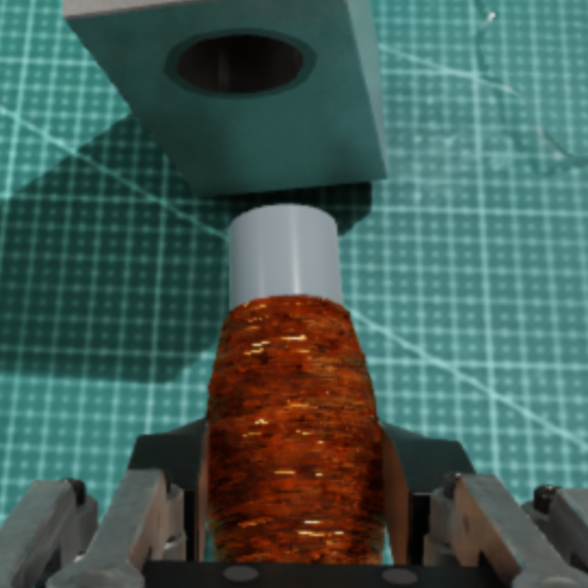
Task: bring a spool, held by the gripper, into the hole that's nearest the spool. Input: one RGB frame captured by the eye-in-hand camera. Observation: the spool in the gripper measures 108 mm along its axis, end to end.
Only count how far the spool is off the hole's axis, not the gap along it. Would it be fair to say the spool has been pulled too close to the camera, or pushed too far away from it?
pushed
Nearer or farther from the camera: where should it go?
nearer
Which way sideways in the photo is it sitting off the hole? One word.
right
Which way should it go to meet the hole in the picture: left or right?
Left
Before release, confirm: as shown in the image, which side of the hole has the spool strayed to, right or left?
Right
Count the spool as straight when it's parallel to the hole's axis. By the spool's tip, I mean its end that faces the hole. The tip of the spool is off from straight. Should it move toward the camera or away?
toward
